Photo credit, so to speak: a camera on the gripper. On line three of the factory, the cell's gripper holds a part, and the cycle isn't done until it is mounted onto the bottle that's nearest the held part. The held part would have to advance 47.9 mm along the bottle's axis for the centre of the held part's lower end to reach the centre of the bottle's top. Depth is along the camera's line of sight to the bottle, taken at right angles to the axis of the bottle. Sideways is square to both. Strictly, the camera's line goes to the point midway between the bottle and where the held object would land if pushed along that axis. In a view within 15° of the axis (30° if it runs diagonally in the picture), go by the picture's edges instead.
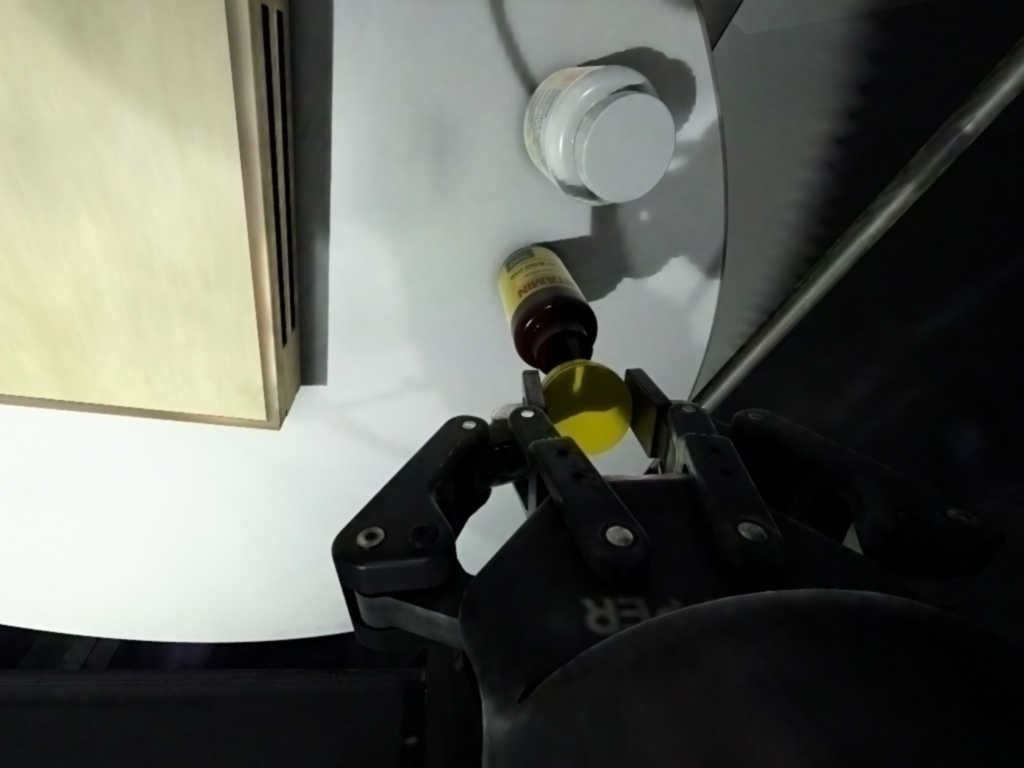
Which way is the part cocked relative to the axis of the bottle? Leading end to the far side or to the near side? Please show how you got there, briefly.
If it were straight, the part would be seen about 44° from end-on
It's seen about 17° from end-on
Its tail end leans 44 - 17 = 27° to the near side, so its leading end points to the far side
Answer: Far side
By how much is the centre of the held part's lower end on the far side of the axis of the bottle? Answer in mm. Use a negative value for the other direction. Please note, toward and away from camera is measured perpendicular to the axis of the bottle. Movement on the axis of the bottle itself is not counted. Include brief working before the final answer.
Leading end at x=579, y=403, bottle at x=564, y=355
Gap along the axis ≈ 47.9 mm
Pushed straight on, it lands at x=555, y=346
Its miss has a component of 11.7 px to the near side
Scale that way ≈ 1.47 px/mm
Offset = 11.7 / 1.47 = 8.0 mm
Answer: -8.0
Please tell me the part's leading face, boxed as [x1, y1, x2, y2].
[535, 359, 624, 446]
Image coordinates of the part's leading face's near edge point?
x=560, y=364
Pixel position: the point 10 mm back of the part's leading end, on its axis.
x=584, y=409
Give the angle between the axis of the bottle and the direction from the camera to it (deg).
37
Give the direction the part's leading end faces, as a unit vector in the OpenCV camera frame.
[-0.02, -0.19, 0.98]
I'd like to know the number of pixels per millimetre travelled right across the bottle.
1.8
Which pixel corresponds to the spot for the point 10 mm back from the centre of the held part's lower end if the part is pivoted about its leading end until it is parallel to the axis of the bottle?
x=586, y=418
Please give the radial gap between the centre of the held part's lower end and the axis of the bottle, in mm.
8.4
